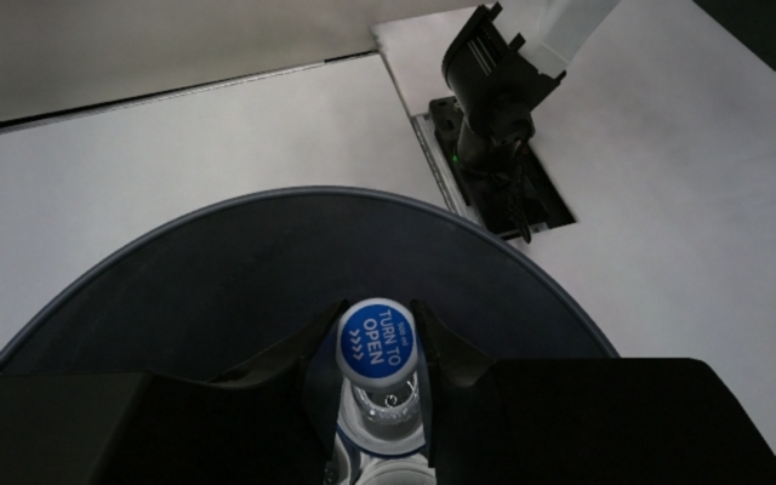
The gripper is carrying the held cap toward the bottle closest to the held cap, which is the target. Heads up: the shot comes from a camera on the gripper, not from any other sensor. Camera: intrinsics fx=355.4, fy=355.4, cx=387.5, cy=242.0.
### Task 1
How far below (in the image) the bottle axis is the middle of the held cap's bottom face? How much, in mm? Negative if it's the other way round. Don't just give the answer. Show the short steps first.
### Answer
Bottom at (379, 348), bottle at (387, 375)
Gap along the axis ≈ 2.3 mm
Pushed straight on, it lands at (379, 350)
Its miss has a component of 25.8 px toward the top of the picture
Scale that way ≈ 2.78 px/mm
Offset = 25.8 / 2.78 = 9.3 mm
Final answer: -9.3
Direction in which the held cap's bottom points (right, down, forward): [0.04, 0.46, 0.89]
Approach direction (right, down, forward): [0.02, 0.44, 0.90]
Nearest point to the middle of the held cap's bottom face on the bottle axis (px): (387, 375)
